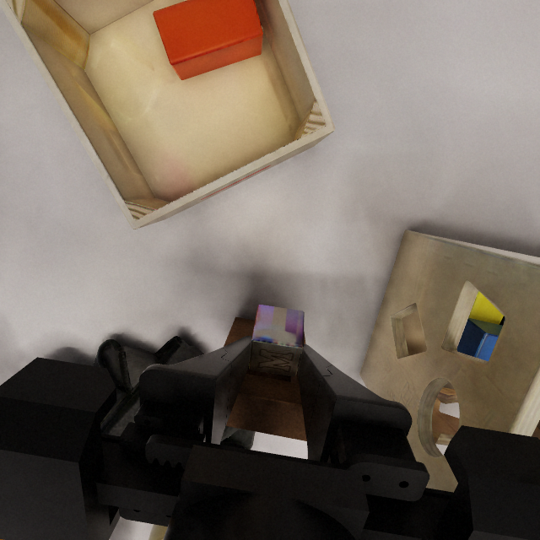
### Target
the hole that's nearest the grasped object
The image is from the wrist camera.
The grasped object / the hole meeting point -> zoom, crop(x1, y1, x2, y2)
crop(190, 310, 310, 430)
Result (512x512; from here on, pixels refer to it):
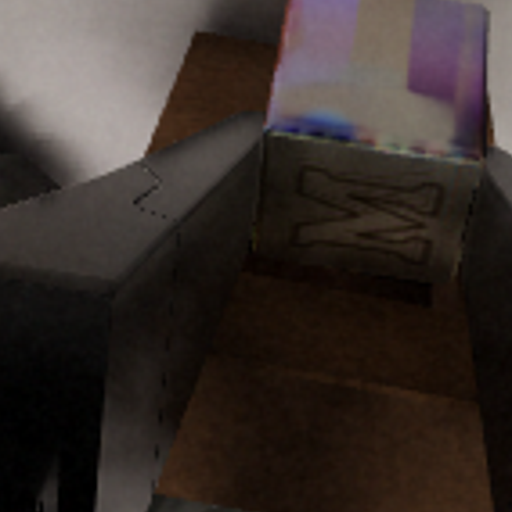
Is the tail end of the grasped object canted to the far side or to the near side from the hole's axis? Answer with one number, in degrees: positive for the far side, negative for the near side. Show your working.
If it were straight, the grasped object would be seen about 61° from end-on
It's seen about 36° from end-on
Its tail end leans 61 - 36 = 25° to the near side, so its leading end points to the far side
Answer: -25
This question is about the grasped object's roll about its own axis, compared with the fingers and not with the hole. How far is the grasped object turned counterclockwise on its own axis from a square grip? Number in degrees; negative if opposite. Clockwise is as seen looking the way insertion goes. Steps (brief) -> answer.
Across its leading end, its midline runs from [265, 175] to [456, 204]
Square in the fingers, that would run from [265, 174] to [456, 205]
So it's rolled about 1° counterclockwise
Answer: 1
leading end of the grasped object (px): [360, 190]
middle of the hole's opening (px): [351, 230]
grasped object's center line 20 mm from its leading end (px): [376, 108]
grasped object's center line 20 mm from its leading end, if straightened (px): [385, 72]
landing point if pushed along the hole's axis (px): [352, 230]
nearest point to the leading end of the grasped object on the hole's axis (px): [359, 189]
